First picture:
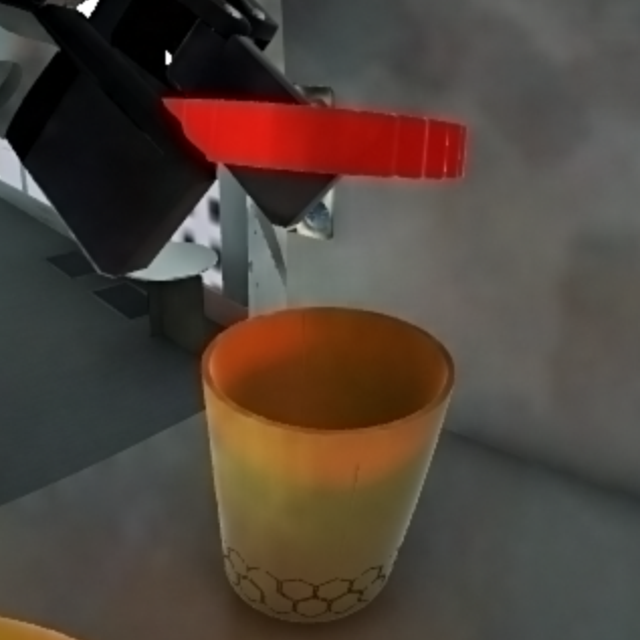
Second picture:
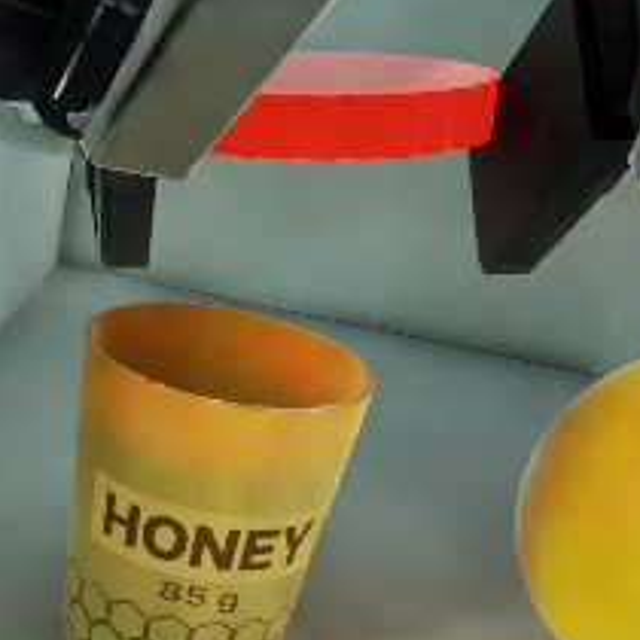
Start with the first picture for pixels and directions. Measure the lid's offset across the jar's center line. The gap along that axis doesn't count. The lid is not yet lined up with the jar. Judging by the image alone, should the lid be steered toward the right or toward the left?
Toward the right
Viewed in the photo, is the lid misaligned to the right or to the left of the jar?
Left
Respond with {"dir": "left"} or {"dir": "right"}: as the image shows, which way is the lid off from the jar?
{"dir": "left"}
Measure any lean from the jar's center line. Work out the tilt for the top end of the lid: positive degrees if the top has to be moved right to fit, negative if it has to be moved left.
-5°
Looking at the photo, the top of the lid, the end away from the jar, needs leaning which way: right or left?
left
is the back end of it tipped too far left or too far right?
right
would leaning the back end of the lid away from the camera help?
no
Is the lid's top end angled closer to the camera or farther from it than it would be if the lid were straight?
It's angled farther from the camera.
